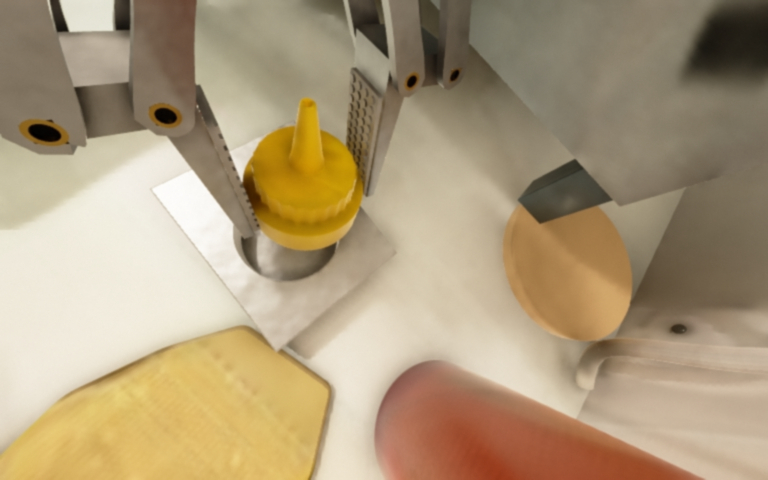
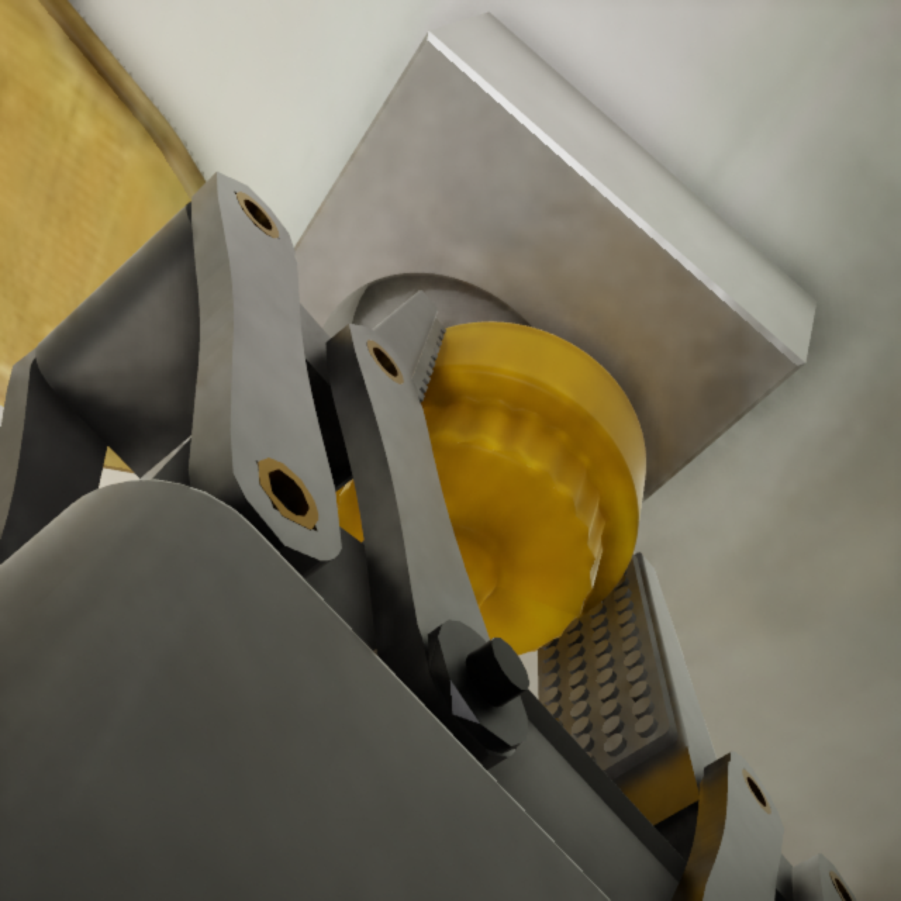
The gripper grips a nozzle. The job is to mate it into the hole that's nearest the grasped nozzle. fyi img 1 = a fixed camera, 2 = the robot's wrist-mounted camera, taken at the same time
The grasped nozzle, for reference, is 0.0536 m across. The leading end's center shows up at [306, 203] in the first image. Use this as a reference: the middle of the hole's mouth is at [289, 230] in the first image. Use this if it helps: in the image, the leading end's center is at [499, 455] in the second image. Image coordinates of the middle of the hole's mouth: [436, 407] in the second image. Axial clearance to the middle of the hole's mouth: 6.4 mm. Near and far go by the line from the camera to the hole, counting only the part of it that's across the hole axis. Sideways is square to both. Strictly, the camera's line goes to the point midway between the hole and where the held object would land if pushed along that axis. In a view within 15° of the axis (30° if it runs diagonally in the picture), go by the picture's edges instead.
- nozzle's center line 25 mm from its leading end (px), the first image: [306, 176]
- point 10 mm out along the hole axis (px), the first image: [287, 225]
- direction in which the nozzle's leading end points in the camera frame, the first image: [-0.28, 0.35, 0.89]
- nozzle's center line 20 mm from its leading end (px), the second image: [477, 512]
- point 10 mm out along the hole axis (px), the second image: [415, 430]
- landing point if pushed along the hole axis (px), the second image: [510, 440]
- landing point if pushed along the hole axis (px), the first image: [306, 207]
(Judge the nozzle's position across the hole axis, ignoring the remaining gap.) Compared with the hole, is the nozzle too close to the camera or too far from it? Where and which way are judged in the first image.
Too far
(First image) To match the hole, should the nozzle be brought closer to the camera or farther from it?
Closer
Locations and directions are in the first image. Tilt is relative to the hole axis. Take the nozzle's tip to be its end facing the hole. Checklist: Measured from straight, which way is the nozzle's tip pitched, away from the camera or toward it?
The tip is pitched 8° toward the camera.
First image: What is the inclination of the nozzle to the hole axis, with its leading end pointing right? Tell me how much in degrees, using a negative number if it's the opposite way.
-2
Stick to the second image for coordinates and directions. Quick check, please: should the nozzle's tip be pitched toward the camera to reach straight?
Yes
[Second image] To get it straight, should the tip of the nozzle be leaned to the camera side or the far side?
Lean it 5° to the camera side.
